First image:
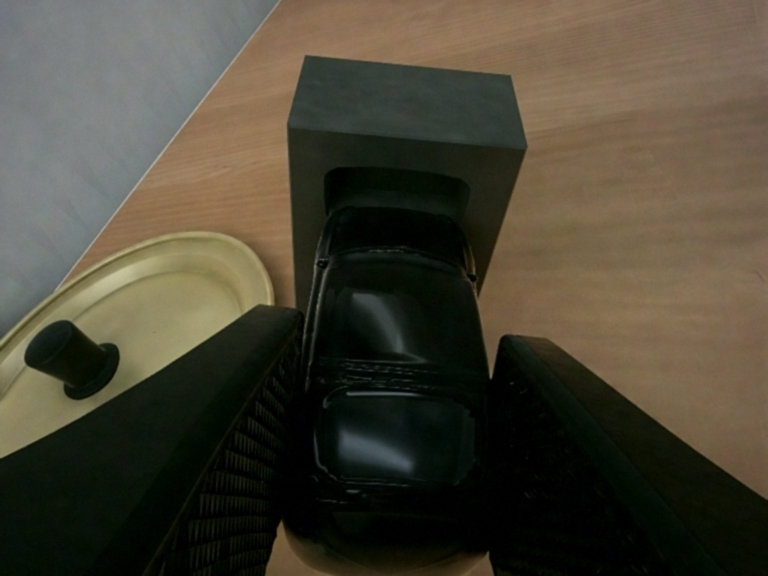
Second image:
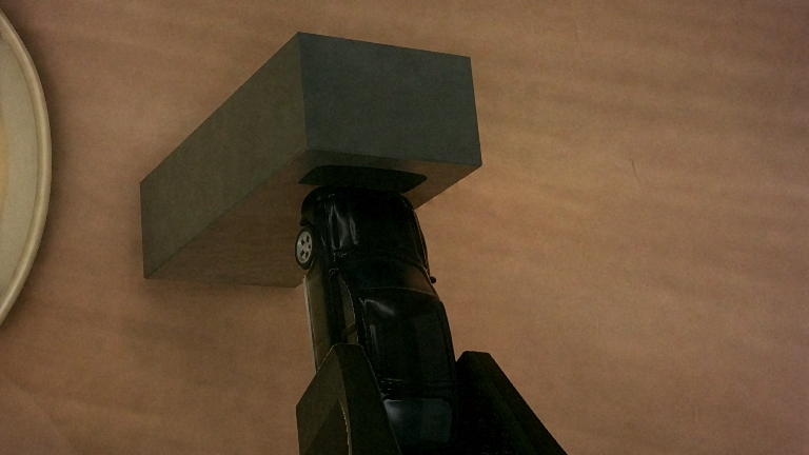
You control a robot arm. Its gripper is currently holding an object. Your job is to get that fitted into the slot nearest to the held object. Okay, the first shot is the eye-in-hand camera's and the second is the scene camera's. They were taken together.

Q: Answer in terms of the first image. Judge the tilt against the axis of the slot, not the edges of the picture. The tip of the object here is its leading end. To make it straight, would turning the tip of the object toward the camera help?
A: Yes
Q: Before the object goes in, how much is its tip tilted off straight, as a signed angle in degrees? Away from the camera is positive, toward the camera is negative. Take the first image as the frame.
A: +5°
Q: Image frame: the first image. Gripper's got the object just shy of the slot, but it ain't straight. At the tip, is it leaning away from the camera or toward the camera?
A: Away
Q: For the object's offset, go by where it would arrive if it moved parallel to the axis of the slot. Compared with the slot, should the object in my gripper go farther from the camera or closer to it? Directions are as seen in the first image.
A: It should go closer to the camera.
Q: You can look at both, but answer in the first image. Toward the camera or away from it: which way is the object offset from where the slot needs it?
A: Away
